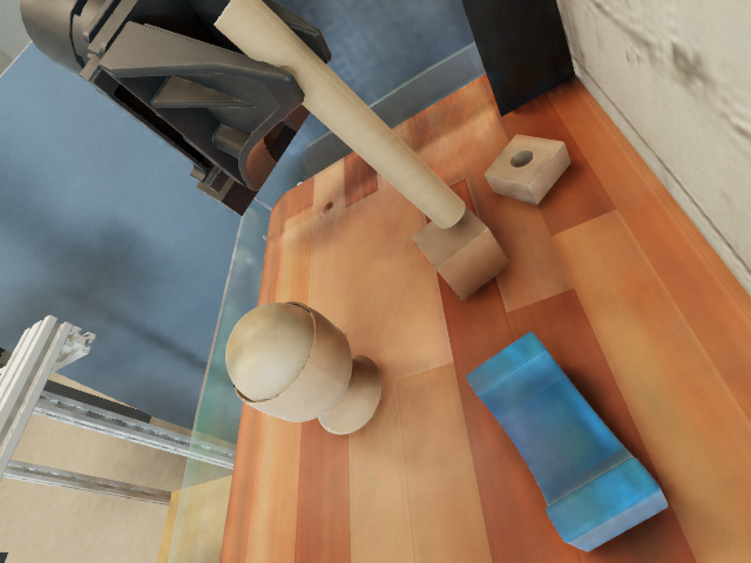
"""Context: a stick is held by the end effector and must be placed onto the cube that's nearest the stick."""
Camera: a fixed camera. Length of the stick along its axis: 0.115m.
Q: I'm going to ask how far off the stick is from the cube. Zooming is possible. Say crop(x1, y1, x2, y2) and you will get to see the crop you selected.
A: crop(350, 100, 540, 290)
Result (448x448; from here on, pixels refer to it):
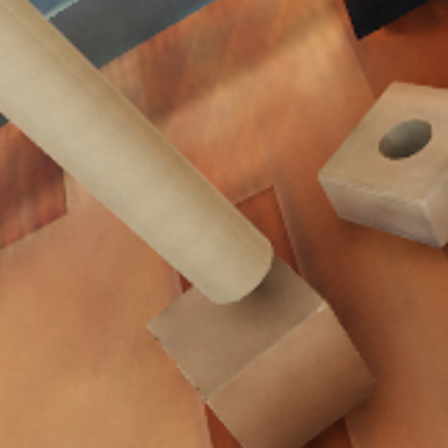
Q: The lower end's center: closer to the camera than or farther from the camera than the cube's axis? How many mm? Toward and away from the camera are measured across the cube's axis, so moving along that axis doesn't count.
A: Farther, 0.1 mm
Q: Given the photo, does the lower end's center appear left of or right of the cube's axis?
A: Right
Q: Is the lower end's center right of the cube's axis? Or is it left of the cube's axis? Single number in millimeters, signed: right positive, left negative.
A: 6.0
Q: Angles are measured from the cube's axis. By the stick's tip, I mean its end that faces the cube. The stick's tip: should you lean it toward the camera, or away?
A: away
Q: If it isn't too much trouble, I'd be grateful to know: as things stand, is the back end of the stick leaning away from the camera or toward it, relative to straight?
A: Away
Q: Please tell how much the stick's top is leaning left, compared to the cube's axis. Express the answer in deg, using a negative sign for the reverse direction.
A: 9
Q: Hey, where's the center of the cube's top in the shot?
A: [230, 313]
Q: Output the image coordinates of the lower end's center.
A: [239, 270]
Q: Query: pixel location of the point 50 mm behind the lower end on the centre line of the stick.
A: [63, 97]
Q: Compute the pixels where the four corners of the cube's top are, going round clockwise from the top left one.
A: [143, 323], [255, 233], [329, 302], [204, 401]
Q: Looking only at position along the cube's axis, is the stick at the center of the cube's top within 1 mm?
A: No
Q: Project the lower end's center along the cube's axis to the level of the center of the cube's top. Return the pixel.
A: [256, 295]
